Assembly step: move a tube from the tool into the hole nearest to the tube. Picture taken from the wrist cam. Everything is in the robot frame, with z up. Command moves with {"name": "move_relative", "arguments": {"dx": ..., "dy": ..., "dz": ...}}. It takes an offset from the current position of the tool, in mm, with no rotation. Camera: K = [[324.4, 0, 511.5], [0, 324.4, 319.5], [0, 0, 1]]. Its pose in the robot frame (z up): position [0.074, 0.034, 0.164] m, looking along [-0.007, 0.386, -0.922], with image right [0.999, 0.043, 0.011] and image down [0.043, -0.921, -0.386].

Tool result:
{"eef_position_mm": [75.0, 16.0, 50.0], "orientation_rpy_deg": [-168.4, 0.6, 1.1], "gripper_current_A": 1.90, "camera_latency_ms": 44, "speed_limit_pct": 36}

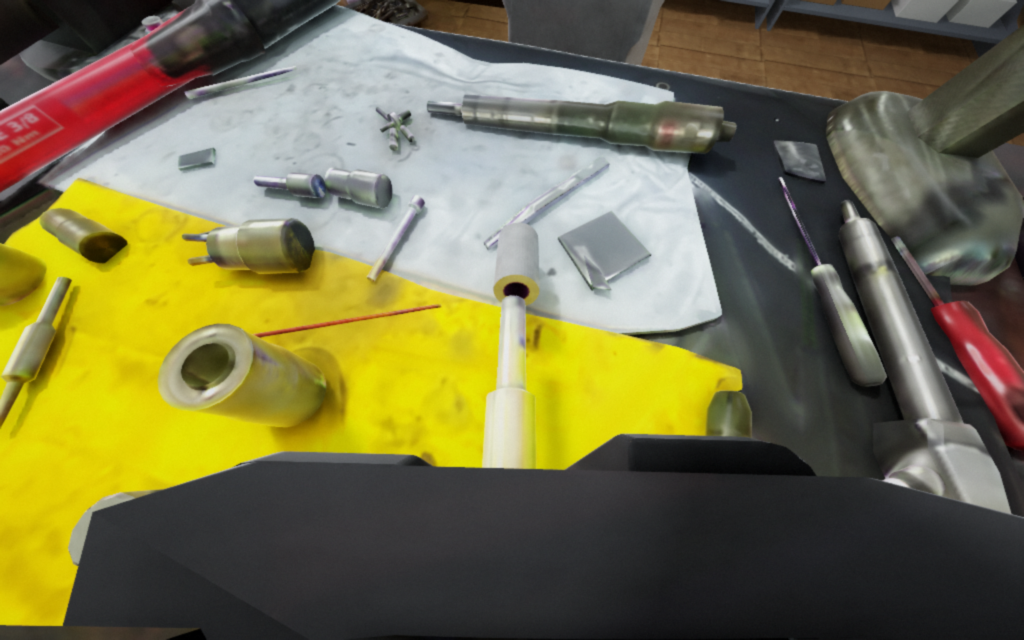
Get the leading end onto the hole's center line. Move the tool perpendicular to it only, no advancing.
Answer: {"name": "move_relative", "arguments": {"dx": 1.1, "dy": -1.5, "dz": -4.7}}

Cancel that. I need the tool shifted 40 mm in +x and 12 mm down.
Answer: {"name": "move_relative", "arguments": {"dx": 40.0, "dy": 0.0, "dz": -12.0}}
